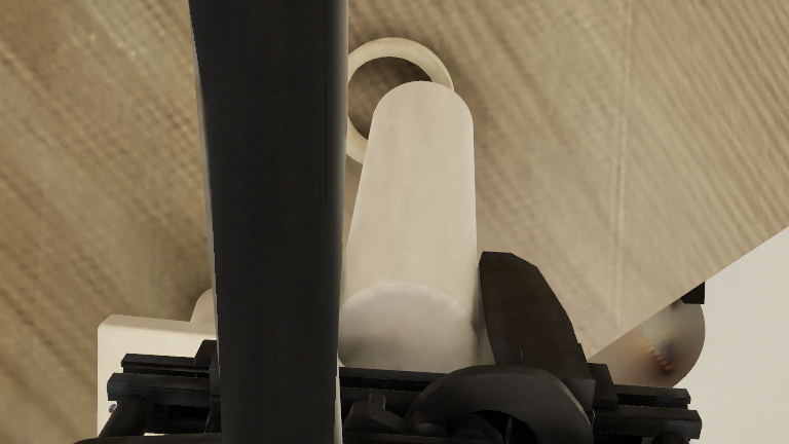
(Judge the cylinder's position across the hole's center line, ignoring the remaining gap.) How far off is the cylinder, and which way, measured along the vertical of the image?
2.3 mm toward the bottom
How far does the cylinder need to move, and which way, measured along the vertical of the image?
2.3 mm toward the top
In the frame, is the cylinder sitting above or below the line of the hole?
Below
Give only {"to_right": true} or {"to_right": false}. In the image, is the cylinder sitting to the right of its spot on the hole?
{"to_right": true}
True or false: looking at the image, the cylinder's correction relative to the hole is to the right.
False
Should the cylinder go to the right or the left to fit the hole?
It should go to the left.
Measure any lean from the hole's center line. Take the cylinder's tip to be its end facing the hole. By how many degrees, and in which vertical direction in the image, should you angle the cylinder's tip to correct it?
17° down
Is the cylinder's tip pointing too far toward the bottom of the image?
No
